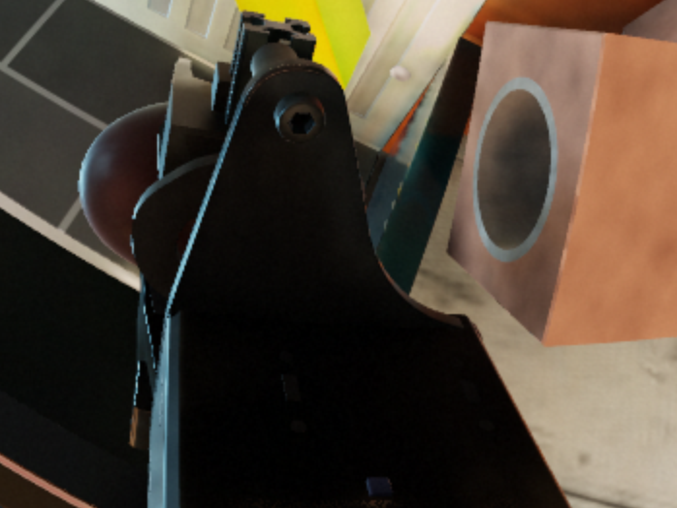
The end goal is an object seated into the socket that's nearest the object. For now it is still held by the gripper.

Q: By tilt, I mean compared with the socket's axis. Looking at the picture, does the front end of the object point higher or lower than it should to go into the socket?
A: higher

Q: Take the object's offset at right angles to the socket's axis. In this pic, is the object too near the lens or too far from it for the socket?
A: Too near

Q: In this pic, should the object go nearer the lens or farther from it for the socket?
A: Farther

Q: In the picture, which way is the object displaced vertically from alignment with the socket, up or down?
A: Down

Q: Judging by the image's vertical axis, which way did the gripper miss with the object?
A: Down

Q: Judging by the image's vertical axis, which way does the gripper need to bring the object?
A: Up
